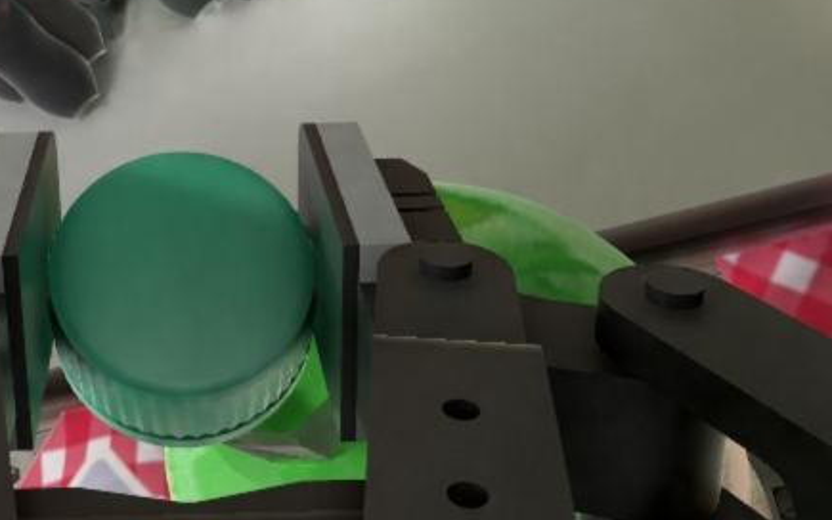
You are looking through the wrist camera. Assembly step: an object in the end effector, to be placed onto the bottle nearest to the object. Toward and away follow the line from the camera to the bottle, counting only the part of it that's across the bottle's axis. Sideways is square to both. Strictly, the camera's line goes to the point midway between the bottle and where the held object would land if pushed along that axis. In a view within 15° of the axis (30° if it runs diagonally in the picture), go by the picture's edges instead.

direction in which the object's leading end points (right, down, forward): [0.03, 0.53, 0.85]
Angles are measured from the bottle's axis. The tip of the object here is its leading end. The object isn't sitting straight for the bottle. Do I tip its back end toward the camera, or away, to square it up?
Away
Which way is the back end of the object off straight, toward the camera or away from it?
Toward the camera, by 17.0°.
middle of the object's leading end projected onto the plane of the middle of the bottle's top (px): [222, 341]
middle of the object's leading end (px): [182, 320]
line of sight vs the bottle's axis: 24.8 degrees
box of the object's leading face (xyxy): [55, 205, 311, 447]
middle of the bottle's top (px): [263, 347]
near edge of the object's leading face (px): [289, 394]
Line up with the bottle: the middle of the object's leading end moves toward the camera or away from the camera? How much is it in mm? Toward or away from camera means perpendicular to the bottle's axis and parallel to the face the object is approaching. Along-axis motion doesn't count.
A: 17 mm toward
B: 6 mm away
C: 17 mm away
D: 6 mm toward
D
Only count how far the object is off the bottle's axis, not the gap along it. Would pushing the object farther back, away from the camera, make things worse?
Yes
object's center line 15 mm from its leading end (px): [181, 269]
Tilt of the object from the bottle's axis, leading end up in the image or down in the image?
down
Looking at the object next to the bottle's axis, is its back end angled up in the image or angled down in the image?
up
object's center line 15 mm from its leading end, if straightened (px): [126, 289]
